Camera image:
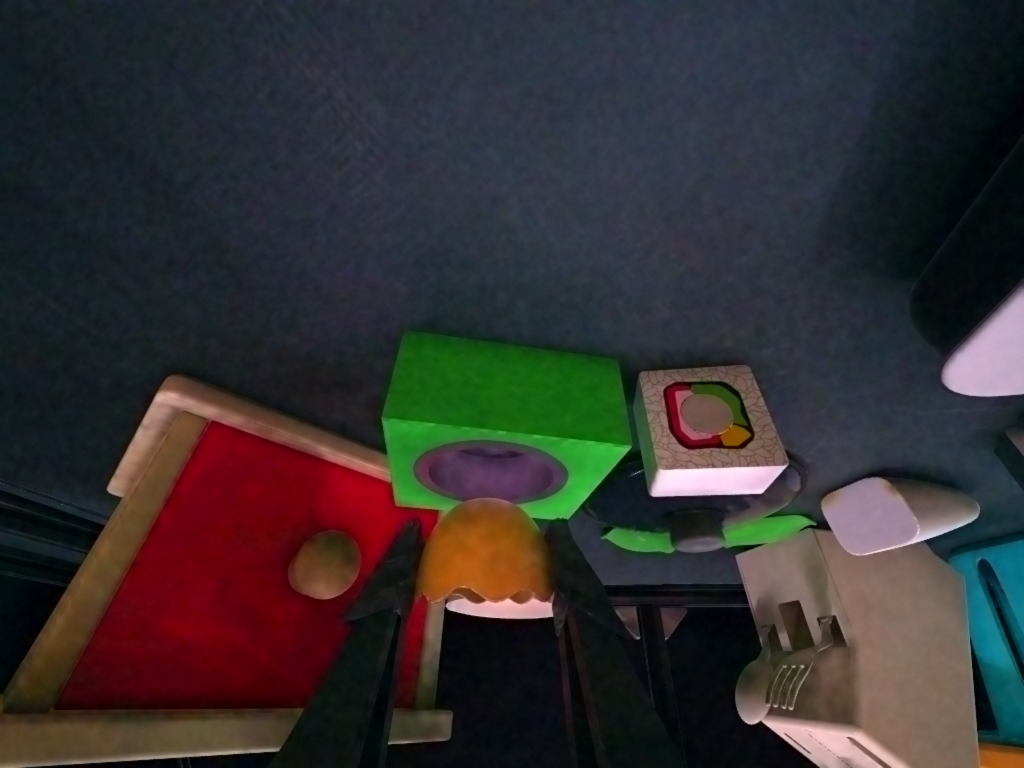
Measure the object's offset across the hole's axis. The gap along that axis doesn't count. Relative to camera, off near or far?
Far
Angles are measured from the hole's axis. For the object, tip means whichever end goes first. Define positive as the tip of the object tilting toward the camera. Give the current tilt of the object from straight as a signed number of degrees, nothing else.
7
